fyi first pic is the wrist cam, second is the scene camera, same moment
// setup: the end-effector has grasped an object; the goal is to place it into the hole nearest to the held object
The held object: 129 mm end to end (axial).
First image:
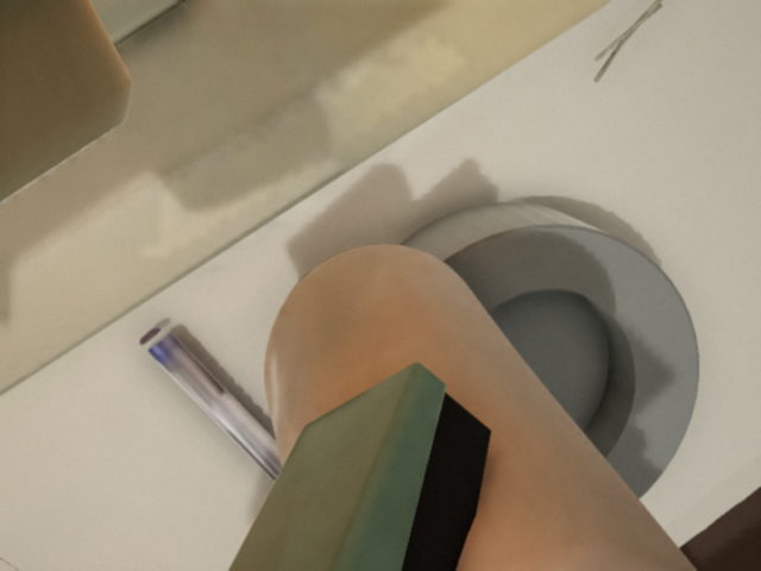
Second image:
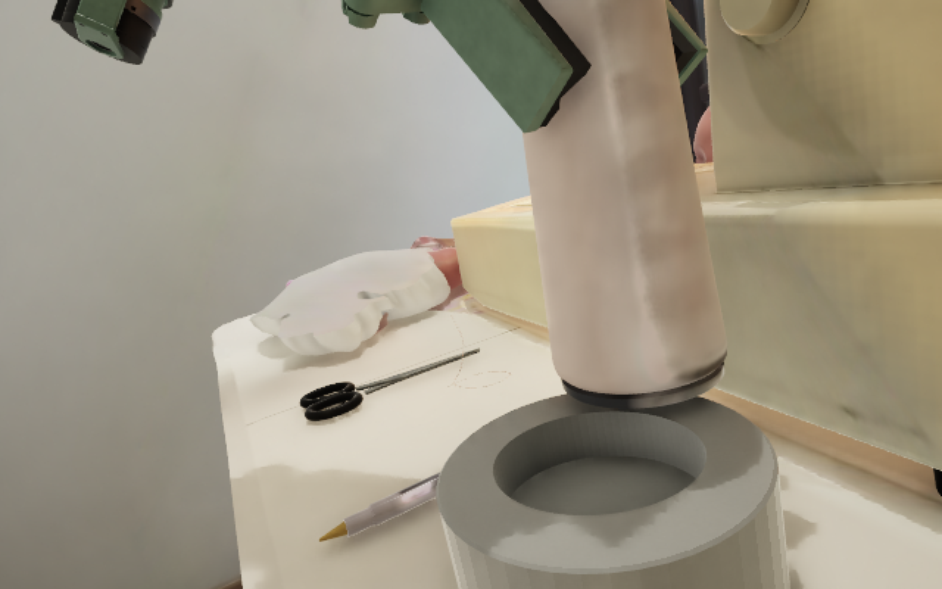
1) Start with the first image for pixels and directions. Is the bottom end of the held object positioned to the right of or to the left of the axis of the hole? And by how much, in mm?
43.7 mm left
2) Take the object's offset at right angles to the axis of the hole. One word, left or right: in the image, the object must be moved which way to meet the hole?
right
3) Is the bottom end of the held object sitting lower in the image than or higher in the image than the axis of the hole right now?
Higher
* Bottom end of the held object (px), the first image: (371, 351)
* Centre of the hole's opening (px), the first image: (538, 397)
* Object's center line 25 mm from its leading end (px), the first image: (391, 391)
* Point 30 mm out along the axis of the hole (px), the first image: (587, 450)
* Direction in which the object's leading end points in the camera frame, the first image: [-0.18, -0.26, 0.95]
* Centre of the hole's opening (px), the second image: (594, 455)
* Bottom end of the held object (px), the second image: (640, 376)
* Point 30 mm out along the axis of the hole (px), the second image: (576, 354)
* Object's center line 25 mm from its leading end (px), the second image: (629, 306)
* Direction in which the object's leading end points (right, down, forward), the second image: [0.20, 0.95, 0.22]
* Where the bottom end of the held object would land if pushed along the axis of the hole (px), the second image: (641, 384)
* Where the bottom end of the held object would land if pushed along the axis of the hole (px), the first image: (369, 347)
